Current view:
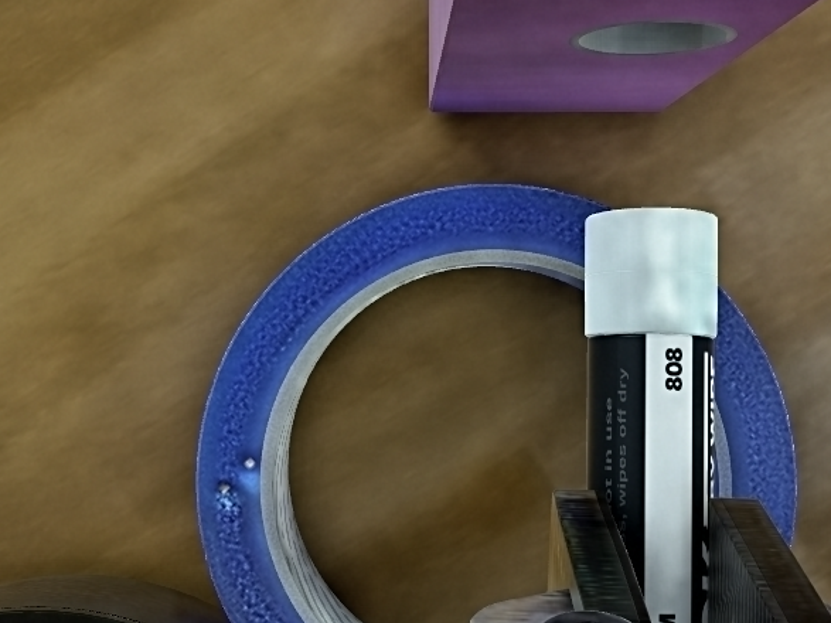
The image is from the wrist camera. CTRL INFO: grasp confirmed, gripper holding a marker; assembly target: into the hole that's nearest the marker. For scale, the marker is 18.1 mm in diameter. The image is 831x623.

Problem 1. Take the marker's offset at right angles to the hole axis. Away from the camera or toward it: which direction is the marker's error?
Away from the camera.

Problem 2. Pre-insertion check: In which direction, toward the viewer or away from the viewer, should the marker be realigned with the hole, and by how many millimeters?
Toward the viewer, 2.3 mm

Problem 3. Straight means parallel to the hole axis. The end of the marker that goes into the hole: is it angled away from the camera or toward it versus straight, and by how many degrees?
Away from the camera, 6°

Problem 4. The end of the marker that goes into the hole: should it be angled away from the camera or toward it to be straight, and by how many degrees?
Toward the camera, 6°
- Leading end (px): [650, 218]
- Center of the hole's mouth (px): [651, 39]
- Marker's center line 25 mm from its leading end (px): [649, 397]
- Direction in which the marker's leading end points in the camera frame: [0.02, -1.00, 0.07]
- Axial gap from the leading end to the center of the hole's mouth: 0.0245 m
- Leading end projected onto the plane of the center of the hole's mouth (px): [651, 42]
